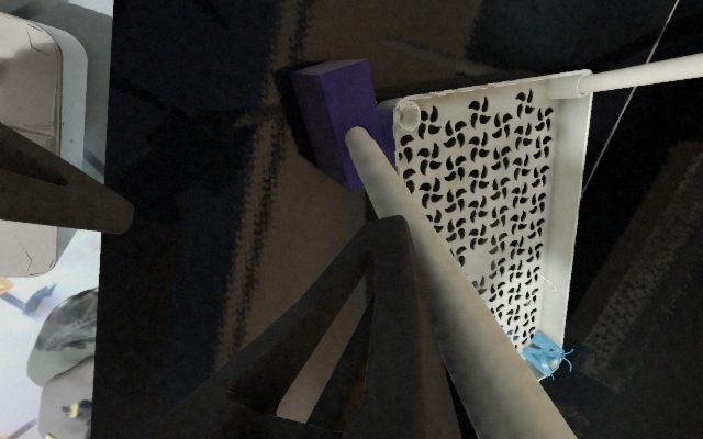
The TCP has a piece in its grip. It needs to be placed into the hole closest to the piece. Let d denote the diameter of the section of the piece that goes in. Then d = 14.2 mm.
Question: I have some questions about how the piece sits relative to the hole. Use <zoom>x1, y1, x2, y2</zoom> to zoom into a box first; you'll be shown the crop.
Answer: <zoom>290, 80, 410, 200</zoom>
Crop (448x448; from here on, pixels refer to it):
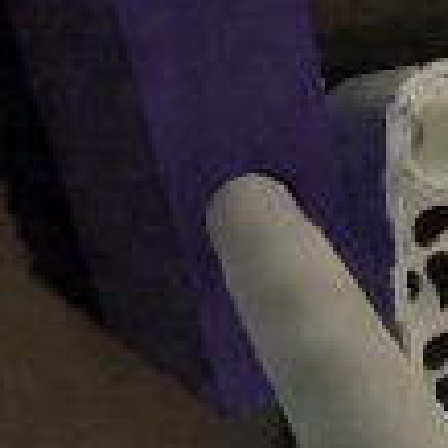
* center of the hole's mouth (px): (258, 221)
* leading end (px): (249, 216)
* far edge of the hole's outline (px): (298, 237)
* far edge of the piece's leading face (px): (287, 233)
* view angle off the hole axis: 28 deg
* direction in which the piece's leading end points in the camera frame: [-0.19, -0.56, 0.80]
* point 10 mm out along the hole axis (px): (287, 233)
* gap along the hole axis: 12.2 mm
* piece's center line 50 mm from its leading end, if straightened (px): (447, 297)
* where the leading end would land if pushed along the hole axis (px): (214, 201)
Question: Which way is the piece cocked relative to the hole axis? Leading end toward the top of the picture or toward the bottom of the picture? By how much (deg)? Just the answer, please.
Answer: up, 15 deg
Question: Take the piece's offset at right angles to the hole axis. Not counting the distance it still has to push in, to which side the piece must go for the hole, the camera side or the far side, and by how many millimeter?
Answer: To the far side, 8.2 mm.
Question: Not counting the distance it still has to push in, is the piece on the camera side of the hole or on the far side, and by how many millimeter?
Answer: On the camera side, 8.2 mm.
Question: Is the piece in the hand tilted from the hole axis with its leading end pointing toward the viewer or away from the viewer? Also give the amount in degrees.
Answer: away, 8 deg
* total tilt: 17 deg
